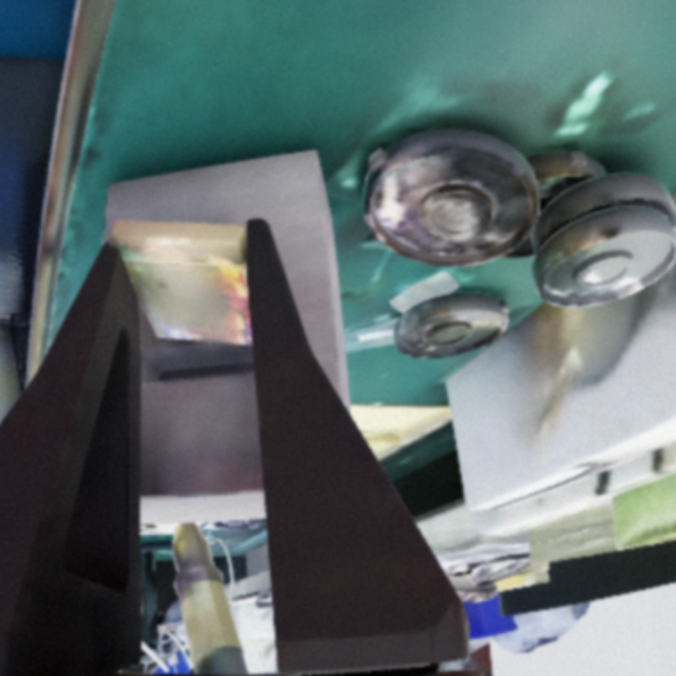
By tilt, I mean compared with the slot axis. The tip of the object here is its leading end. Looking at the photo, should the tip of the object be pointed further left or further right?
It should be pointed further right.
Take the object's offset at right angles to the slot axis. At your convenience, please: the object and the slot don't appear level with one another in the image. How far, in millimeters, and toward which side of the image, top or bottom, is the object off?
Toward the top, 2.7 mm
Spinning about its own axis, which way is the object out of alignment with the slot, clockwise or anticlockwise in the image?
It's out clockwise.
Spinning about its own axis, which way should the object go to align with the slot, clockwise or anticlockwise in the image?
It should go anticlockwise.
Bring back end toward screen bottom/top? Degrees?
Toward screen bottom, 8°
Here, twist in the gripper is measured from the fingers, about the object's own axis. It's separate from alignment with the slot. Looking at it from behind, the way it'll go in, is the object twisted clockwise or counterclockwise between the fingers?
clockwise
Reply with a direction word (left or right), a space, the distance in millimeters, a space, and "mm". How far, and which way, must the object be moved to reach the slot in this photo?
left 5.0 mm
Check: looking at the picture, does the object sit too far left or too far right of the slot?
Too far right
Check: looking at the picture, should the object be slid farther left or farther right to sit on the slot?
Farther left
